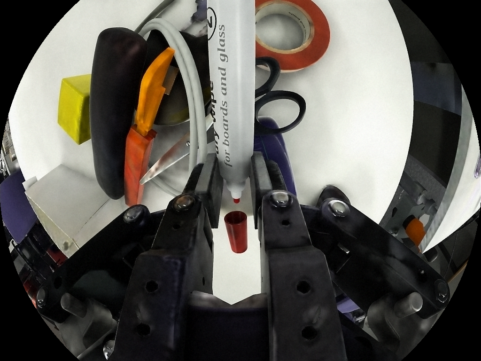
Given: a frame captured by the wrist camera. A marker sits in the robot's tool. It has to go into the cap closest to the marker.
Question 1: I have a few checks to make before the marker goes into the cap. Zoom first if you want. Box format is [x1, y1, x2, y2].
[180, 140, 280, 240]
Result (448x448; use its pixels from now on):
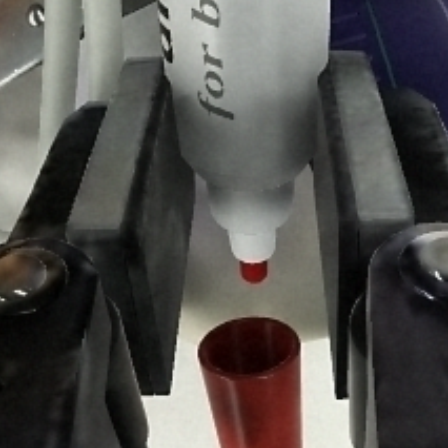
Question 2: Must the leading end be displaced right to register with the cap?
no
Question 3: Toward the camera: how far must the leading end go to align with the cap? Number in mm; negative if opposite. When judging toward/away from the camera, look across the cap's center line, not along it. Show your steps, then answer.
Leading end at (254,278), cap at (248,345)
Gap along the axis ≈ 6.7 mm
Pushed straight in, it lands at (258,315)
Its miss has a component of 28.9 px away from the camera
Scale that way ≈ 3.98 px/mm
Offset = 28.9 / 3.98 = 7.3 mm
=> 7.3
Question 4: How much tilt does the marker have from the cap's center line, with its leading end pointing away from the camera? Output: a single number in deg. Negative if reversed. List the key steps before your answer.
If it were straight, the marker would be seen about 58° from end-on
It's seen about 43° from end-on
Its back end leans 58 - 43 = 15° toward the camera, so its leading end points away from the camera
=> 15
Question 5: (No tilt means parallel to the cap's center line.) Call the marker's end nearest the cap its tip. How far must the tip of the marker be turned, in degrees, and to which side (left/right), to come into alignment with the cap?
3 degrees, right
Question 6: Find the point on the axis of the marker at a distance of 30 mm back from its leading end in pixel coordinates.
(247,107)
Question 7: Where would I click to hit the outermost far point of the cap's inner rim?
(246,320)
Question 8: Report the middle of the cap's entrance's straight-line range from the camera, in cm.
10.7 cm
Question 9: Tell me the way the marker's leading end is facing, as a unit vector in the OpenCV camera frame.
[0.01, 0.77, 0.64]
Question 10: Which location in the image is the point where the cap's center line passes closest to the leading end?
(243,307)
